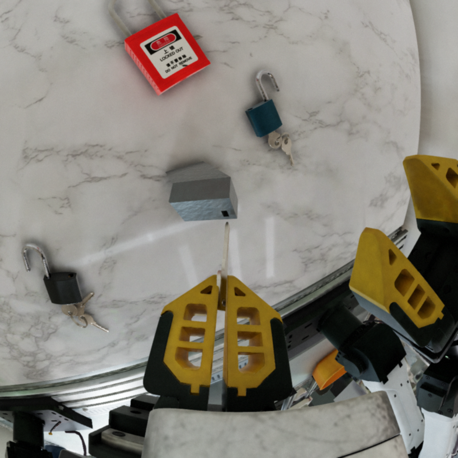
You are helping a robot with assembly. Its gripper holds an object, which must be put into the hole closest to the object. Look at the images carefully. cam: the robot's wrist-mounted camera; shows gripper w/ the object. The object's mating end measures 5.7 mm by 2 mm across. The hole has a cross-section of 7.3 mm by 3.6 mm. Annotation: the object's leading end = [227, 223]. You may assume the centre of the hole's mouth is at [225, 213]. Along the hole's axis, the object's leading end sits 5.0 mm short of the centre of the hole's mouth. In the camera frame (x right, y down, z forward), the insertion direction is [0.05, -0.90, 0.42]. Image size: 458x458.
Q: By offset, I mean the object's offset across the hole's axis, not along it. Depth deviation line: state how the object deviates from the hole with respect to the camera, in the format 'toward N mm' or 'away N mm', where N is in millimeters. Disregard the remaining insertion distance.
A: away 2.5 mm

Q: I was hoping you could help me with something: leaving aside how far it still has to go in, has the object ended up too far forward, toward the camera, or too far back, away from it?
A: back

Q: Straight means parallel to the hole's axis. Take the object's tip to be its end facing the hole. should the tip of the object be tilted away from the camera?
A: yes

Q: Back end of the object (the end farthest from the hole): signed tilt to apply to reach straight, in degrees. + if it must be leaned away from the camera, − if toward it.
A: -3°

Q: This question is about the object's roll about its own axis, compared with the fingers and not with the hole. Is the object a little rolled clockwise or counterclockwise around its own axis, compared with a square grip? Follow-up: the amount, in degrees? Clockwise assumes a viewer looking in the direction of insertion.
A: Unclear from this view: probably between 8 deg clockwise and 42 deg counterclockwise. A closer look or another angle would help.

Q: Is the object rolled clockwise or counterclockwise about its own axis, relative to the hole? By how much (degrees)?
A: Unclear from this view: probably between 40 deg clockwise and 10 deg counterclockwise. A closer look or another angle would help.

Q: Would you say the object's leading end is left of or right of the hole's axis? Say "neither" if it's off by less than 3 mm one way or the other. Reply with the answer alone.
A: neither

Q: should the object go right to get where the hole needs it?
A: no

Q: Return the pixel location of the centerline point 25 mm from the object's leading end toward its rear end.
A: [224, 263]

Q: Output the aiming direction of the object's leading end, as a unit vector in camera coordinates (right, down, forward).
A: [0.06, -0.92, 0.38]

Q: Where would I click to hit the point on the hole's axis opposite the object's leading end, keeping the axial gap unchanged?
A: [224, 220]

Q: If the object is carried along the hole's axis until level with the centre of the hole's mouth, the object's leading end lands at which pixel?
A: [228, 215]
